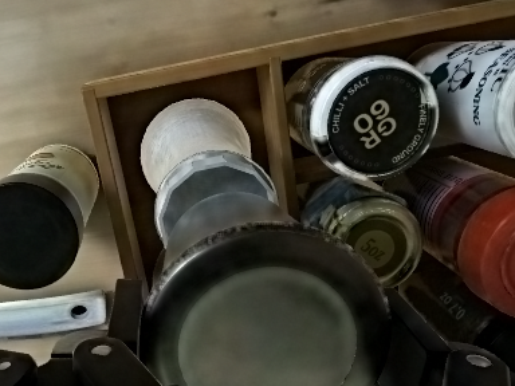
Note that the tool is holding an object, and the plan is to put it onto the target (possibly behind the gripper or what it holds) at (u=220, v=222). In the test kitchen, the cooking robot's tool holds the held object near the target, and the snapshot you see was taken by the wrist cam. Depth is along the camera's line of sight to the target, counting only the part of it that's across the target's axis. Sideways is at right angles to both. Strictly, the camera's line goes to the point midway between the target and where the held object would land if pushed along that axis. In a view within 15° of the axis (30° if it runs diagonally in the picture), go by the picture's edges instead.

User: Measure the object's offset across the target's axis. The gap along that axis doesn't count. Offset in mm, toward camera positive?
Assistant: -11.9 mm

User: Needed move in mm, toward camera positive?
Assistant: 11.9 mm
